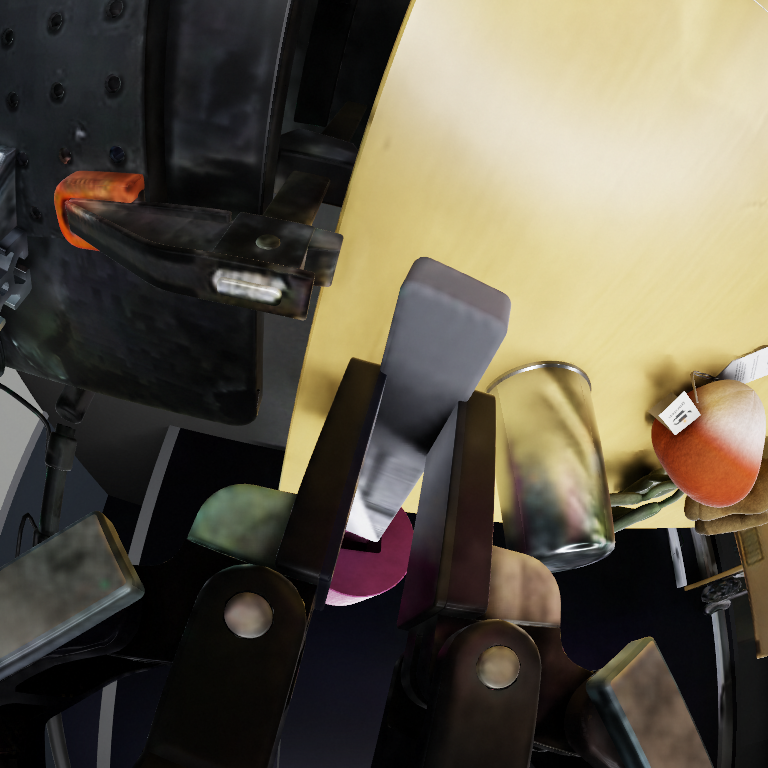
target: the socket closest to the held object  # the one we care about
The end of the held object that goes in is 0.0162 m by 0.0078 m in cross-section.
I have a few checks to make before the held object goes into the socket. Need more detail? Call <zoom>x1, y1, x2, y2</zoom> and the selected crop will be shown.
<zoom>310, 440, 460, 590</zoom>
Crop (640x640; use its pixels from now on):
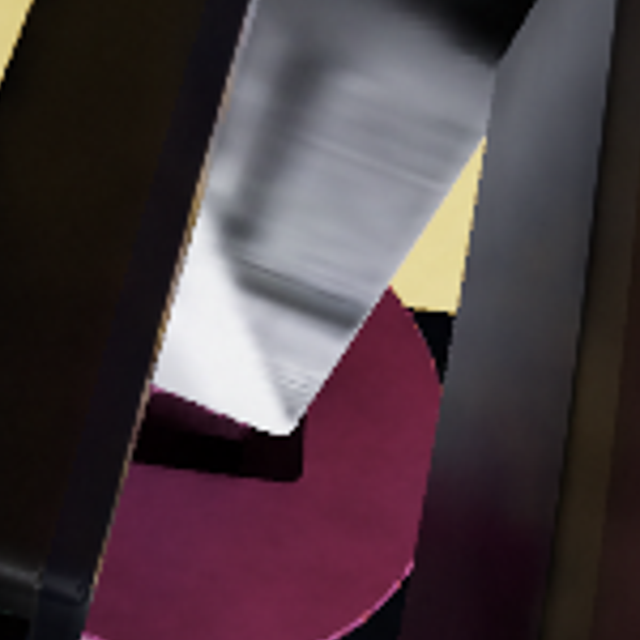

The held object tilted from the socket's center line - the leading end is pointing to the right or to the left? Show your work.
Leading end at (222, 374)
50 mm back along its center line: (304, 198)
If it were straight, that would be at (392, 180)
The difference has a component of 86.8 px to the left
At about 14.04 px/mm, that's 86.8 / 14.04 = 6.2 mm
Its rear end leans asin(6.2 / 50) = 7° that way, so its leading end points to the right
Answer: Right

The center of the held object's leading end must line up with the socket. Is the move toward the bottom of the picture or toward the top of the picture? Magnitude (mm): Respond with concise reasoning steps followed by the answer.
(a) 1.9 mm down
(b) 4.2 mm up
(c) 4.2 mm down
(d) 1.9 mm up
Leading end at (222, 374), socket at (207, 418)
Gap along the axis ≈ 1.0 mm
Pushed straight in, it lands at (220, 377)
Its miss has a component of 42.0 px toward the top of the picture
Scale that way ≈ 9.91 px/mm
Offset = 42.0 / 9.91 = 4.2 mm
Answer: c

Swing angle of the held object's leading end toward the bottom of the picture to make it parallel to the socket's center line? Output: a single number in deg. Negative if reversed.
2

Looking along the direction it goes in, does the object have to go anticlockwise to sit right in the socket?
Yes
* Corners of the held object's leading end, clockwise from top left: (161, 309), (312, 367), (285, 440), (131, 380)
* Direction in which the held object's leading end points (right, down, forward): [-0.16, 0.57, 0.80]
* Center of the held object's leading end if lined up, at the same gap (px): (209, 415)
